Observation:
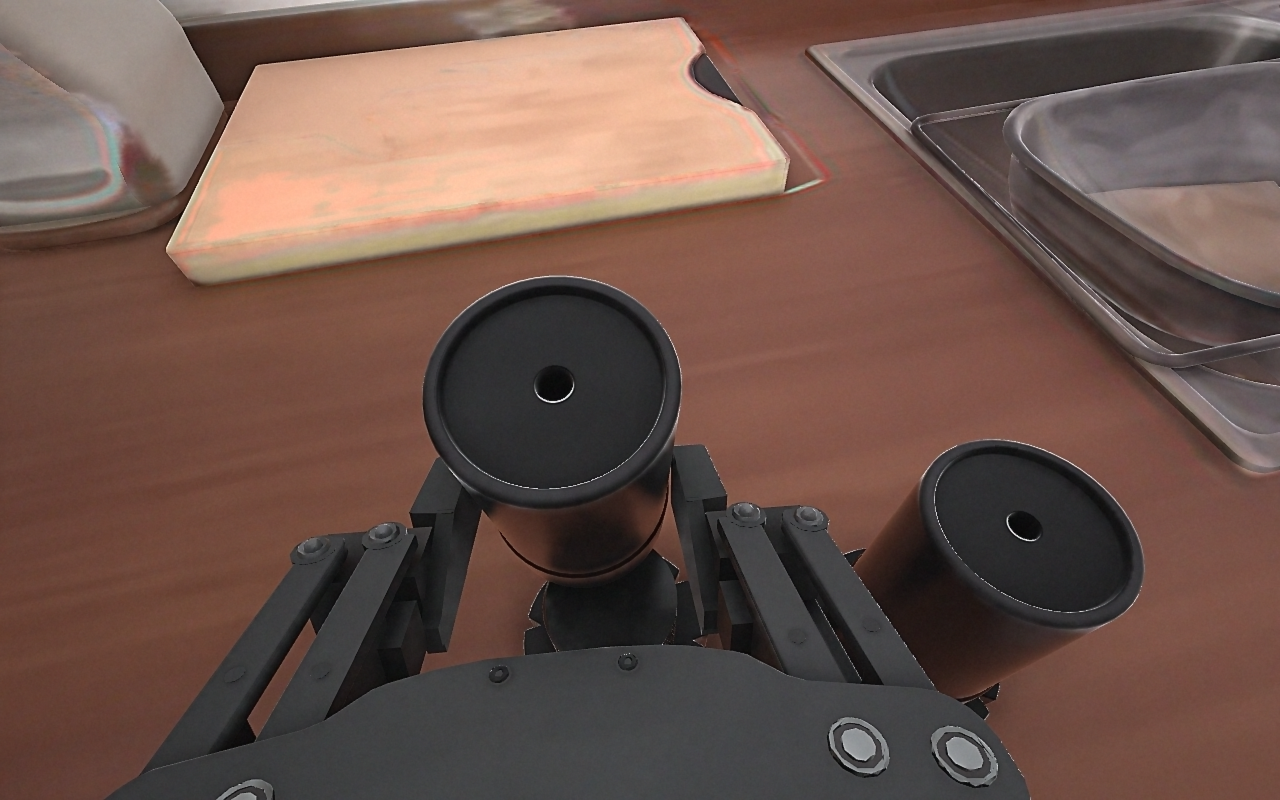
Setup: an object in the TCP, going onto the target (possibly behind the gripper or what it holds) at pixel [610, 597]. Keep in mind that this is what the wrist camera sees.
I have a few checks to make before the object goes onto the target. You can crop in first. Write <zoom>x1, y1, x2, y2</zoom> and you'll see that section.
<zoom>240, 120, 920, 800</zoom>
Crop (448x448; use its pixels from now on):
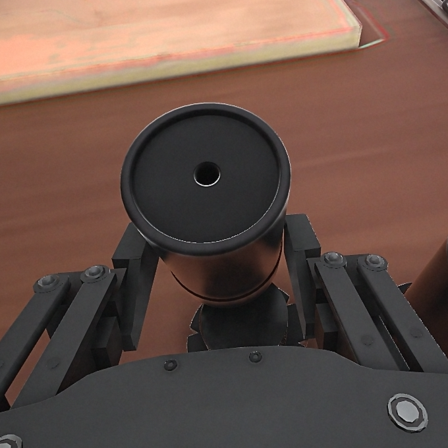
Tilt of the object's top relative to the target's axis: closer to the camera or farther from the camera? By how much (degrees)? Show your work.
Lower end at (227, 254)
50 mm back along its center line: (215, 209)
If it were straight, that would be at (211, 177)
The difference has a component of 30.0 px closer to the camera
At about 2.62 px/mm, that's 30.0 / 2.62 = 11.5 mm
Its top leans asin(11.5 / 50) = 13° that way, so its lower end points farther from the camera
So: 13° closer
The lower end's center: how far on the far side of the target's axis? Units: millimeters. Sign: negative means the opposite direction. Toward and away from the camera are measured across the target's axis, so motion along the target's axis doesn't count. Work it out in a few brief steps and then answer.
Lower end at (227, 254), target at (244, 314)
Gap along the axis ≈ 9.7 mm
Pushed straight on, it lands at (229, 264)
Its miss has a component of 52.1 px farther from the camera
Scale that way ≈ 2.28 px/mm
Offset = 52.1 / 2.28 = 22.9 mm
So: +22.9
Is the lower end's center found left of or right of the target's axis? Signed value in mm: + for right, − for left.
-1.8
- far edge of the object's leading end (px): (217, 206)
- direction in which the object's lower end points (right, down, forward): [-0.02, 0.43, 0.90]
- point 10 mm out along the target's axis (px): (242, 305)
